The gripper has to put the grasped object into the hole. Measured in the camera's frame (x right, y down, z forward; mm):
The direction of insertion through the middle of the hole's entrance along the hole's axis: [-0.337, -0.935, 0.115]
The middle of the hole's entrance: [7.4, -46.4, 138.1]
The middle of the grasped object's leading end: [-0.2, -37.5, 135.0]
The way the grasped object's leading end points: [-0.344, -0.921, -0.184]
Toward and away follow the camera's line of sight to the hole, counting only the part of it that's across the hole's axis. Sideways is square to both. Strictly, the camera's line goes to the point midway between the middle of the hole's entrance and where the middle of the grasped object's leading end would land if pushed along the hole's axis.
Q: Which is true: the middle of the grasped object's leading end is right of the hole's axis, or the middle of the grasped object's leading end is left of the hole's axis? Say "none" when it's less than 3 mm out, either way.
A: left
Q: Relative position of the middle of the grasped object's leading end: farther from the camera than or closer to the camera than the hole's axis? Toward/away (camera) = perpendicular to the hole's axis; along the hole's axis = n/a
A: closer
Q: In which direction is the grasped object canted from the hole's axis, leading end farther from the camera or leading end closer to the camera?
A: closer
